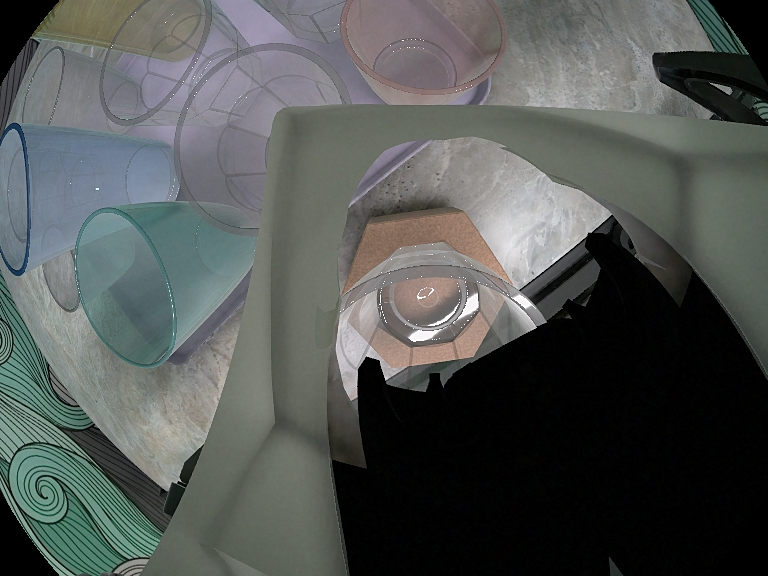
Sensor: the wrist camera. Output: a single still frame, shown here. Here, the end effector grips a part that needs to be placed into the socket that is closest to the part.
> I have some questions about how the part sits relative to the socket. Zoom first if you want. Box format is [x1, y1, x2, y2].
[300, 170, 530, 400]
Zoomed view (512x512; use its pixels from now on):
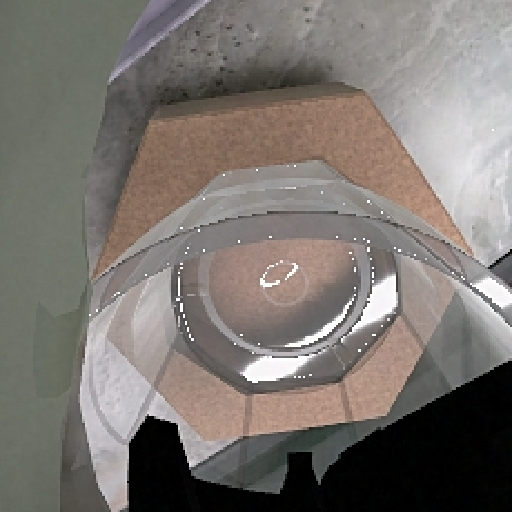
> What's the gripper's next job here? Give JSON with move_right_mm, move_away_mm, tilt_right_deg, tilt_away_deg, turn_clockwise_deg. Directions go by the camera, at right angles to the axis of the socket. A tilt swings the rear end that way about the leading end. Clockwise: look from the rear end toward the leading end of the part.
{"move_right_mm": -1.2, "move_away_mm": 3.5, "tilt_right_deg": 4, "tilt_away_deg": 2, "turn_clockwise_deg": 0}
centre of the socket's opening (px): (281, 283)
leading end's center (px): (284, 278)
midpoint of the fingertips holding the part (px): (291, 400)
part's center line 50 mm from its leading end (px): (290, 367)
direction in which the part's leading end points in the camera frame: [0.11, -0.32, 0.94]
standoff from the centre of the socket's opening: 6.4 mm
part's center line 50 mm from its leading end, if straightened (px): (311, 370)
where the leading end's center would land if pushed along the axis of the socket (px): (281, 270)
